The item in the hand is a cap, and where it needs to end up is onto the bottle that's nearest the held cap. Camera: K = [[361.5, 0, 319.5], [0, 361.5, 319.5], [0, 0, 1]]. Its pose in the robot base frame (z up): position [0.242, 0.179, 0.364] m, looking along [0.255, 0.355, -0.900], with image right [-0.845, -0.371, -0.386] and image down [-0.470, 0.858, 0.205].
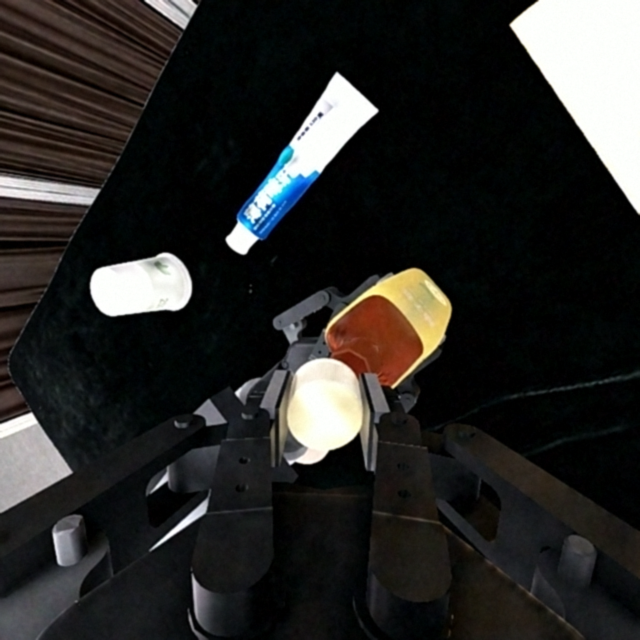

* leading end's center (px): [325, 390]
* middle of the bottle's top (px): [348, 372]
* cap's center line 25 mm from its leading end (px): [325, 417]
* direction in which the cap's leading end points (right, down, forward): [0.03, -0.23, 0.97]
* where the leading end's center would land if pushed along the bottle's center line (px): [340, 375]
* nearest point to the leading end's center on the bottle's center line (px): [334, 387]

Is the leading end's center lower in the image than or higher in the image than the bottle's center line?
lower

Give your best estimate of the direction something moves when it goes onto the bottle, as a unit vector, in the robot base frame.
[0.00, 0.00, -1.00]

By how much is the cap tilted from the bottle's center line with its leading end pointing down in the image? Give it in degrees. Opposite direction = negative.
0

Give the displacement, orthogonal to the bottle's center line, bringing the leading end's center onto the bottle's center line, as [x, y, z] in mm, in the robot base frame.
[-3.0, -3.8, 0.0]

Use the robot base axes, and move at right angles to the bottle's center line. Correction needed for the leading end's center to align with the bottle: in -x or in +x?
-x

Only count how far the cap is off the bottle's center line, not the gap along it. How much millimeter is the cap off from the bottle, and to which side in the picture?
4 mm to the left

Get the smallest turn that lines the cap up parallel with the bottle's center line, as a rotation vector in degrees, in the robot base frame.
[-8, 19, 0]
